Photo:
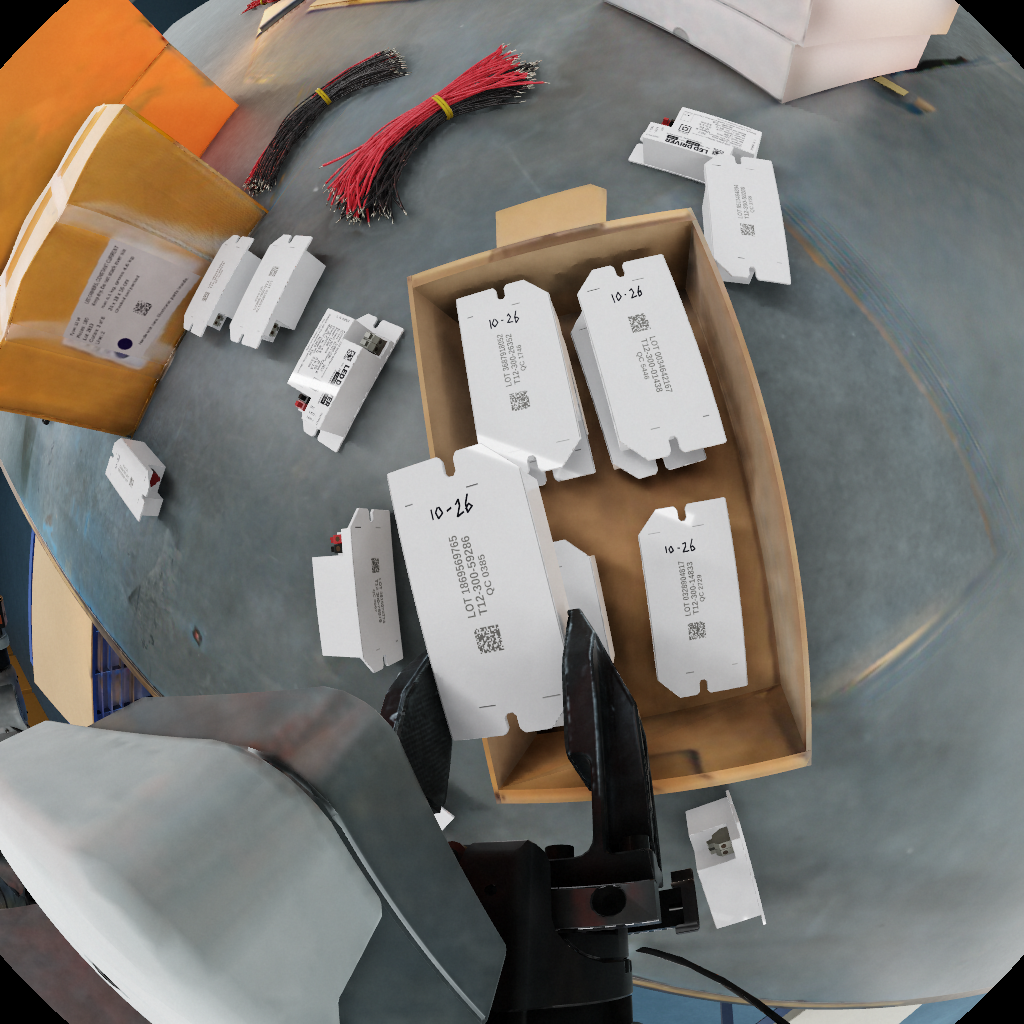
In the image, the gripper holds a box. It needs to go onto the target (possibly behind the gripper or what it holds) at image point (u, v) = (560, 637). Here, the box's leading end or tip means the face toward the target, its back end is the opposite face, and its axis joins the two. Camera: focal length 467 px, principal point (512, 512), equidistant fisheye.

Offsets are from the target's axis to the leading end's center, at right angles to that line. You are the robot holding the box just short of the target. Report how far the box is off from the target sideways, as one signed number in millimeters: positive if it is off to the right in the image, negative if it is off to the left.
-11.7 mm

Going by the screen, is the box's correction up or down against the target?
The correction is down on the screen.

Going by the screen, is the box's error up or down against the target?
The error is up on the screen.

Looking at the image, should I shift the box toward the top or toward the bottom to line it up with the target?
Shift it toward the bottom of the image.

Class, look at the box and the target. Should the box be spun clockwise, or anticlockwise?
clockwise
